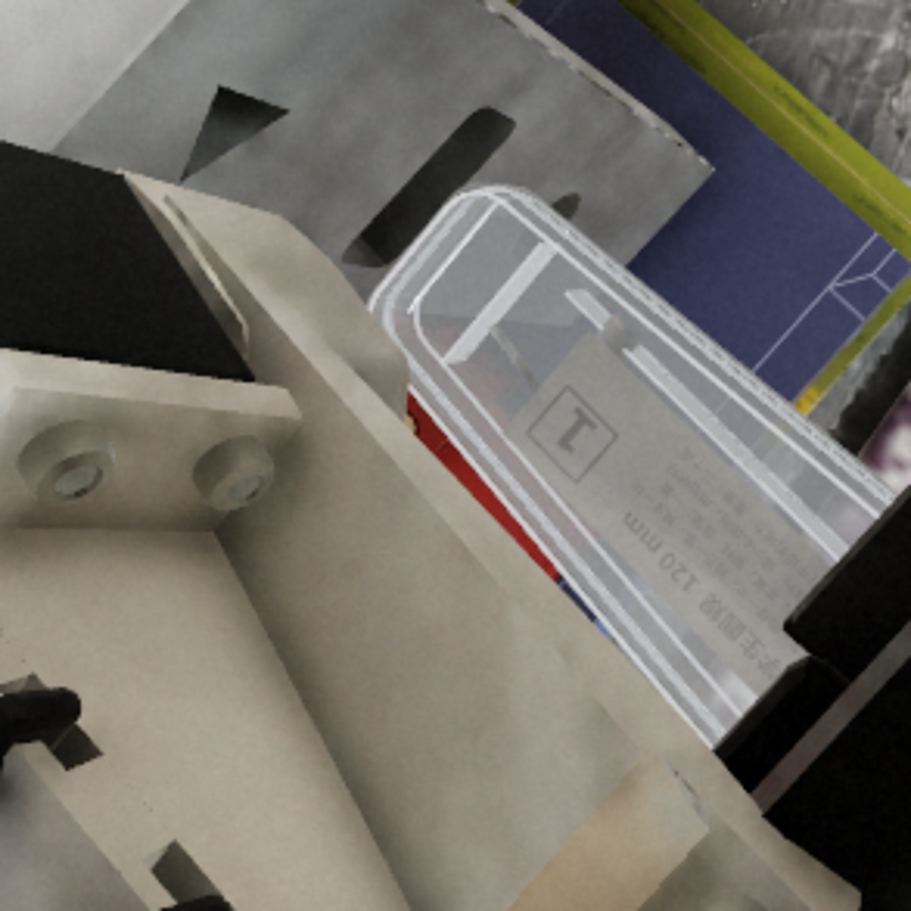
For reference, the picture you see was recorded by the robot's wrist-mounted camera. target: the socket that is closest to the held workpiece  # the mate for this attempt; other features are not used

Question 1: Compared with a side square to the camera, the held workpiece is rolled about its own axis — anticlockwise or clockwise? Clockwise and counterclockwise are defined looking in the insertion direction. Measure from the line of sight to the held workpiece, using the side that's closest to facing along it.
Anticlockwise
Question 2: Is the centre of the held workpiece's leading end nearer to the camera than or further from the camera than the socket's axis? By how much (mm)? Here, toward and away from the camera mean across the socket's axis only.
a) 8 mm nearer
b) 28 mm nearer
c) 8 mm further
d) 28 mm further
a
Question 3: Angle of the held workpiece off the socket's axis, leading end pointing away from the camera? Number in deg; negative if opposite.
0.2
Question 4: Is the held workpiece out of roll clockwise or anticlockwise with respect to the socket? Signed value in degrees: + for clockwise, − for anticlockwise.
-6.6
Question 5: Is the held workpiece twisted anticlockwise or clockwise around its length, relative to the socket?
Anticlockwise
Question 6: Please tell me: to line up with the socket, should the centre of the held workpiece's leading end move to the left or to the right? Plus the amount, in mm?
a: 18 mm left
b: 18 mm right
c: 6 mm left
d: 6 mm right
d
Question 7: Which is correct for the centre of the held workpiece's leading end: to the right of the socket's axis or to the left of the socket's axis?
Left
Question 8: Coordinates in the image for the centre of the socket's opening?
(431, 189)
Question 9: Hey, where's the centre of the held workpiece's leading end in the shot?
(429, 243)
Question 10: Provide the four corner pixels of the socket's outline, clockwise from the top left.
(480, 102), (521, 123), (385, 269), (333, 261)
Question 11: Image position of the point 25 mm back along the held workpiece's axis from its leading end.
(543, 356)
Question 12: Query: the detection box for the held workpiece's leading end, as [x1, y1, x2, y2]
[350, 175, 505, 309]
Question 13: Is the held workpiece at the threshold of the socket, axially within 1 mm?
No
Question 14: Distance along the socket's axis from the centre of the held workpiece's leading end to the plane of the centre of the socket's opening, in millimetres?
9 mm
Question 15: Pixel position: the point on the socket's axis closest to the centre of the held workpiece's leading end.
(470, 229)
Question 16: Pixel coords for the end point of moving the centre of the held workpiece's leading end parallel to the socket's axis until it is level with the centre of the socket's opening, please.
(389, 201)
